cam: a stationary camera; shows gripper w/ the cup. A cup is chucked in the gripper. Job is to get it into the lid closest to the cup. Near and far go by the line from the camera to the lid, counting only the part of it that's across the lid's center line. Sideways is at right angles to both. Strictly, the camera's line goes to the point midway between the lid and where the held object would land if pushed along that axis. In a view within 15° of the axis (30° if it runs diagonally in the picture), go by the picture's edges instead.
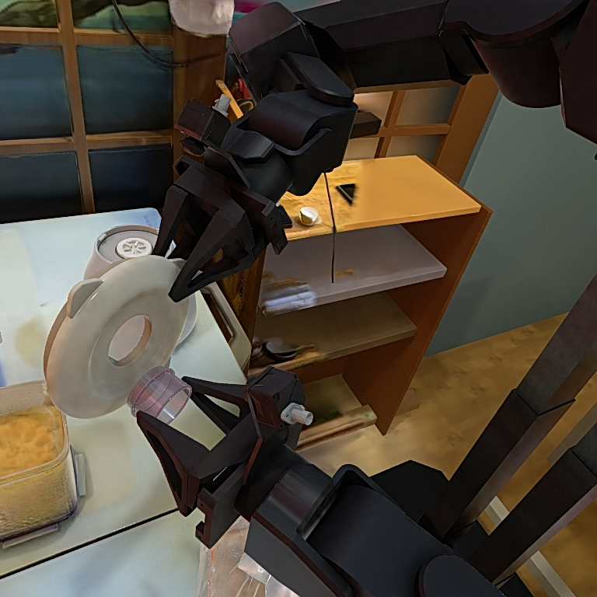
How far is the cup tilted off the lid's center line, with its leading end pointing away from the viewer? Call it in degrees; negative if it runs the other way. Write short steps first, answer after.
If it were straight, the cup would be seen about 61° from end-on
It's seen about 69° from end-on
Its back end leans 69 - 61 = 8° away from the viewer, so its leading end points toward the viewer
Answer: -8
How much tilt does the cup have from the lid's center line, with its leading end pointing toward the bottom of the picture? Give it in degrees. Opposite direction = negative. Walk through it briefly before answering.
Leading end at (146, 386)
20 mm back along its center line: (164, 401)
If it were straight, that would be at (165, 398)
The difference has a component of 2.6 px toward the bottom of the picture
At about 1.33 px/mm, that's 2.6 / 1.33 = 2.0 mm
Its back end leans asin(2.0 / 20) = 6° that way, so its leading end points toward the top of the picture
Answer: -6
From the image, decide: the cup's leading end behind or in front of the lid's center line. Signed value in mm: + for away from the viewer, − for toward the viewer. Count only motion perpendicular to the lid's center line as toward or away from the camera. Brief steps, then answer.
Leading end at (146, 386), lid at (136, 344)
Gap along the axis ≈ 13.1 mm
Pushed straight in, it lands at (134, 378)
Its miss has a component of 17.4 px away from the viewer
Scale that way ≈ 0.67 px/mm
Offset = 17.4 / 0.67 = 26.0 mm
Answer: 26.0
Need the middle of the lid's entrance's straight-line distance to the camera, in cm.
41.0 cm
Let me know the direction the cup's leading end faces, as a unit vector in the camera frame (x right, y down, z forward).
[-0.80, -0.55, 0.24]
